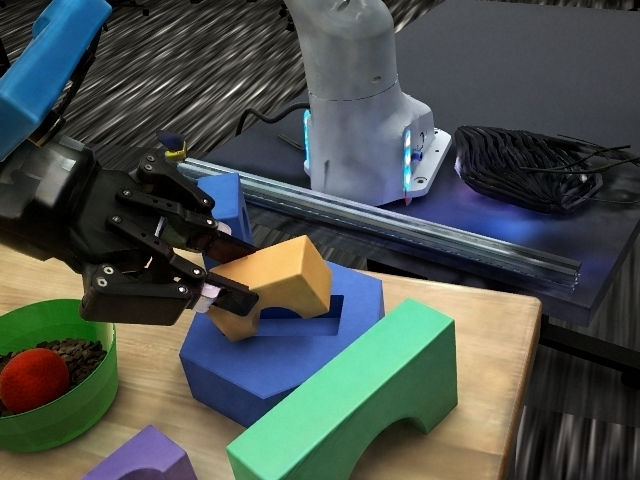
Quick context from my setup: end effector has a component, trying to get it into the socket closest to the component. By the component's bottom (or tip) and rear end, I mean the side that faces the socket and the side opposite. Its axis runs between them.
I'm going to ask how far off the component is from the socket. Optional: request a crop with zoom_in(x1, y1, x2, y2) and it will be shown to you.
zoom_in(150, 190, 370, 410)
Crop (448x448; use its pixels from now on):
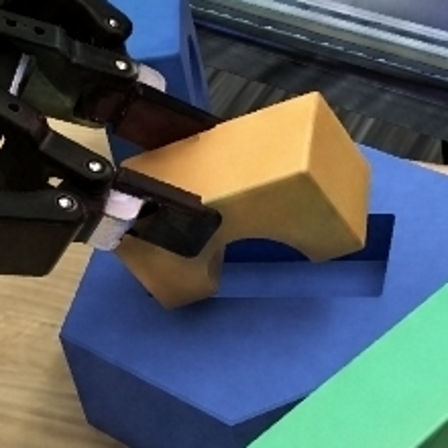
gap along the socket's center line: 14 mm
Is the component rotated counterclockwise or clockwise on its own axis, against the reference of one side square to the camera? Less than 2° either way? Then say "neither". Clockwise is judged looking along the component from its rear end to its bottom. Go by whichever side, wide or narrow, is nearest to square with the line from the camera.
clockwise
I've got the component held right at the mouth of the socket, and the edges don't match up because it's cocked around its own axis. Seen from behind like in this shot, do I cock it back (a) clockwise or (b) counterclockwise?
a
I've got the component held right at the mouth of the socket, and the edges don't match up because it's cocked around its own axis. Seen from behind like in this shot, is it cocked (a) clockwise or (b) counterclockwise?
b
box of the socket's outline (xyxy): [145, 213, 395, 297]
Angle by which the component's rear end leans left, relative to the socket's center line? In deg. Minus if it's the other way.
21
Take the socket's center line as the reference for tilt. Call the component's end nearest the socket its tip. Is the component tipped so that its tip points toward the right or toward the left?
Its tip points toward the right.
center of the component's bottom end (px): (269, 240)
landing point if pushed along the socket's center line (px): (276, 272)
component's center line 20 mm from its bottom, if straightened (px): (260, 194)
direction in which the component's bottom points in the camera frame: [0.46, 0.69, 0.56]
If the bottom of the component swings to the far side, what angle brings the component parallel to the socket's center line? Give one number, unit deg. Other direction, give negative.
-1
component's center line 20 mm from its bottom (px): (240, 202)
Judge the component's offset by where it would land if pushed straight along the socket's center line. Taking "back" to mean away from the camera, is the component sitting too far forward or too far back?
too far forward
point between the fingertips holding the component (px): (219, 193)
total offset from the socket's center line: 9 mm
